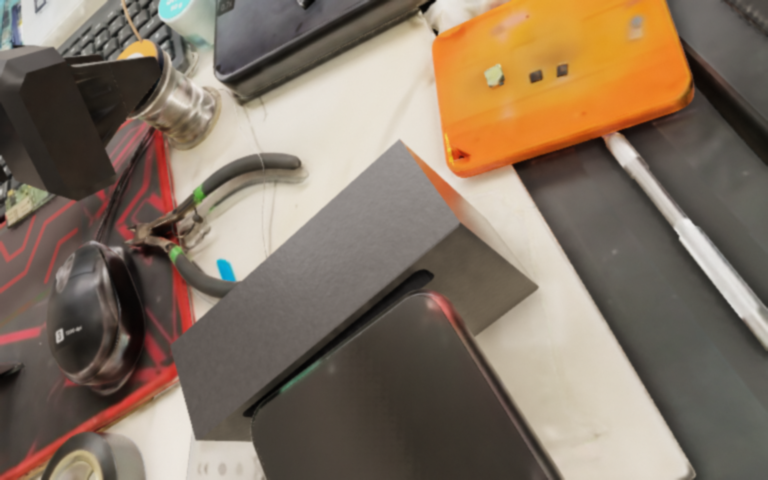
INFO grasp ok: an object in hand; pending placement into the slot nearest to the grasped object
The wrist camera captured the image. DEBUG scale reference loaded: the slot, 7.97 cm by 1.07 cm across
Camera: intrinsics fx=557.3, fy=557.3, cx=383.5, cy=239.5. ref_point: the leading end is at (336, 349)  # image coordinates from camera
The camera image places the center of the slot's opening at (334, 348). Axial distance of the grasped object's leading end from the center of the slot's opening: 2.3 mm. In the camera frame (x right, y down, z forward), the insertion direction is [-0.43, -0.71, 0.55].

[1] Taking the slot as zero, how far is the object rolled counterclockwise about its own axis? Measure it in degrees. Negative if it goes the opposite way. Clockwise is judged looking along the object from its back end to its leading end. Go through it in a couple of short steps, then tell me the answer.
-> Across its leading end, its midline runs from (257, 408) to (421, 285)
Matched to the slot, that would run from (260, 408) to (419, 285)
So it's rolled about 2° clockwise
Answer: -2
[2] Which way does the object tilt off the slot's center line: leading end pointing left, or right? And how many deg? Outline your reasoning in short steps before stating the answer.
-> Leading end at (336, 349)
30 mm back along its center line: (379, 437)
If it were straight, that would be at (377, 436)
The difference has a component of 2.1 px right
At about 3.55 px/mm, that's 2.1 / 3.55 = 0.6 mm
Its back end leans asin(0.6 / 30) = 1° that way, so its leading end points left
Answer: left, 1 degree
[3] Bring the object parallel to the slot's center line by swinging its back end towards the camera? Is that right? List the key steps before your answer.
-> Leading end at (336, 349)
30 mm back along its center line: (379, 437)
If it were straight, that would be at (377, 436)
The difference has a component of 2.9 px away from the camera
At about 1.05 px/mm, that's 2.9 / 1.05 = 2.8 mm
Its back end leans asin(2.8 / 30) = 5° that way, so its leading end points towards the camera
Answer: yes
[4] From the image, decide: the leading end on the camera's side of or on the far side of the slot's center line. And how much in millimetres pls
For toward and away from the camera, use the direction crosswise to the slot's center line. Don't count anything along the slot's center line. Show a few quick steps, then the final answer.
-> Leading end at (336, 349), slot at (334, 348)
Gap along the axis ≈ 2.3 mm
Pushed straight in, it lands at (333, 343)
Its miss has a component of 4.8 px towards the camera
Scale that way ≈ 1.41 px/mm
Offset = 4.8 / 1.41 = 3.4 mm
Answer: camera's side, 3.4 mm
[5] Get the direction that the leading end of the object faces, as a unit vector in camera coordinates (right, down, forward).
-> [-0.46, -0.75, 0.47]
